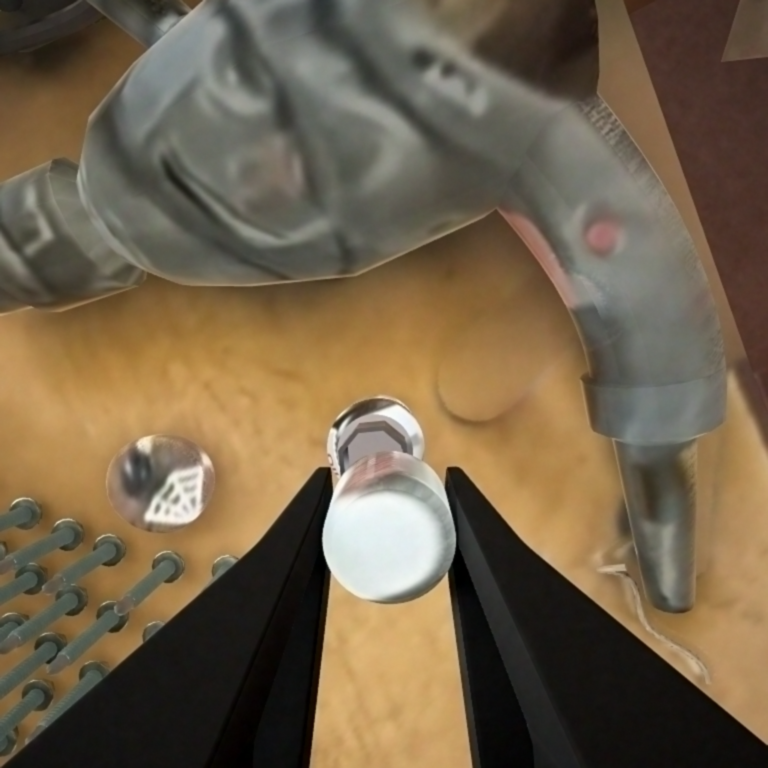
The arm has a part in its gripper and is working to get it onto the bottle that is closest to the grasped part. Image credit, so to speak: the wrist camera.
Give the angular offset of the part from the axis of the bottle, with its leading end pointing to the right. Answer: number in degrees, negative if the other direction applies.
1
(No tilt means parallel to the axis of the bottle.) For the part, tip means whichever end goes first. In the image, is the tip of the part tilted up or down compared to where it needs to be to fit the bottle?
up
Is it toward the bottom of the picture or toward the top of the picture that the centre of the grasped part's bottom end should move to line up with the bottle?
Up
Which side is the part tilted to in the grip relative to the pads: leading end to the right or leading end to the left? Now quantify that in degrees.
Right, 1°
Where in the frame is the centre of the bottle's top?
(373,461)
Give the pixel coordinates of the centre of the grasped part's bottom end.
(389,507)
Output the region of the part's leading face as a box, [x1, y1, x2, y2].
[332, 450, 447, 562]
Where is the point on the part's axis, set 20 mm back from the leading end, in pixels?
(389,544)
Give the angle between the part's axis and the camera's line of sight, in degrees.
20°
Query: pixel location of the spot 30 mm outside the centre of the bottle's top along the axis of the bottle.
(369,485)
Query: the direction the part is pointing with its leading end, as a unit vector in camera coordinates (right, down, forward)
[0.02, -0.09, 1.00]
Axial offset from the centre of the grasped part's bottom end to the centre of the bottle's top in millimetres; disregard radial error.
Can't tell exactly when looking along the axis: roughly 21 to 36 mm. A side view would settle it.
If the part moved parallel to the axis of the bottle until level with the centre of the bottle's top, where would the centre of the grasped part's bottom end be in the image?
(389,479)
